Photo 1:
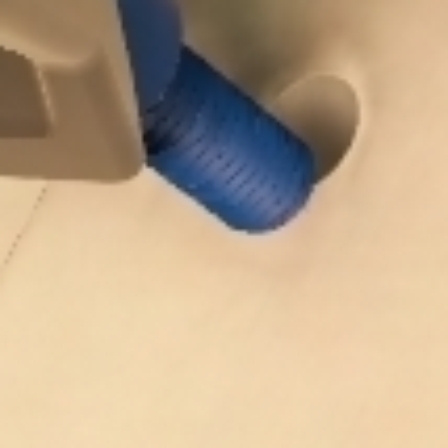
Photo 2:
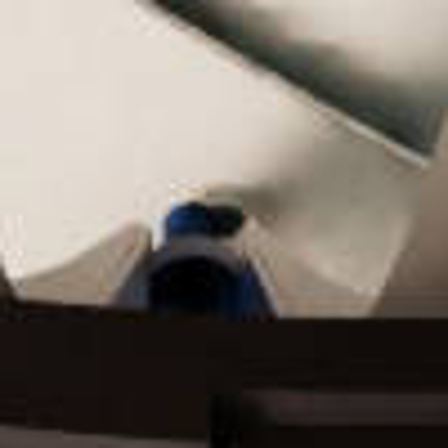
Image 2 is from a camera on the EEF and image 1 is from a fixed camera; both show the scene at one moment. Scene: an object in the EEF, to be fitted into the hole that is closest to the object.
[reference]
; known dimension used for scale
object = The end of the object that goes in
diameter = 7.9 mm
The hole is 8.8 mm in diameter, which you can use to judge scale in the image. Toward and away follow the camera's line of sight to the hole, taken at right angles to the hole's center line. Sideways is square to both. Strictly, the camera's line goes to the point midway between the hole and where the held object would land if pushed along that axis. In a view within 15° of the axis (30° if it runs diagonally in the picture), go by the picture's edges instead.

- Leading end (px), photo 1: (267, 184)
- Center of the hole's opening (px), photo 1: (305, 131)
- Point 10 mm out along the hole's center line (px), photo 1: (220, 70)
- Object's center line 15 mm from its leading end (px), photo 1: (148, 92)
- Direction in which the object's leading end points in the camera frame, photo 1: [0.58, 0.30, 0.75]
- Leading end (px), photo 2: (191, 226)
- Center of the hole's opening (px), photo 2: (223, 235)
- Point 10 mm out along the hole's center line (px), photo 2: (227, 254)
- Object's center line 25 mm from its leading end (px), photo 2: (194, 294)
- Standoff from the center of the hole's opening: 2 mm
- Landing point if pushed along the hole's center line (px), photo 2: (190, 223)
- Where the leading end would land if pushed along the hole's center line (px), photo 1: (280, 193)
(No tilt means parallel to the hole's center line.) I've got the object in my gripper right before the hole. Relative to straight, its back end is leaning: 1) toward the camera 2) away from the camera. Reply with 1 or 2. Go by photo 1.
1
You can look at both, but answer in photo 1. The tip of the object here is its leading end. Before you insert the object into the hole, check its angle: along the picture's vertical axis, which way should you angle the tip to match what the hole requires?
Up
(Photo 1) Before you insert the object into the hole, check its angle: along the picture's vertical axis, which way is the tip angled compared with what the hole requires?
Down
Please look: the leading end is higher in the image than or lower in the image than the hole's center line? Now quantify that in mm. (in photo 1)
Lower, 5 mm
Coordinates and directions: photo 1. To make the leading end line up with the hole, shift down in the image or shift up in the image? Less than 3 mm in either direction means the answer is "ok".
Up
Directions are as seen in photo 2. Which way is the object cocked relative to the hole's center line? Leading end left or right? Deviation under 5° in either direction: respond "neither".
neither
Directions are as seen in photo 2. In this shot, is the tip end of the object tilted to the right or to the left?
It's tilted to the right.
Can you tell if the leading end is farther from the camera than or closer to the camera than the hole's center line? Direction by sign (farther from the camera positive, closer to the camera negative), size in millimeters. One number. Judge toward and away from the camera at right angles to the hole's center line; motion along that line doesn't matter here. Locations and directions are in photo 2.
-2
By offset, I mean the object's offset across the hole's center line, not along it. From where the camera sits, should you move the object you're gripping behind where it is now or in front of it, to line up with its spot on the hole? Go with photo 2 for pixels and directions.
Behind
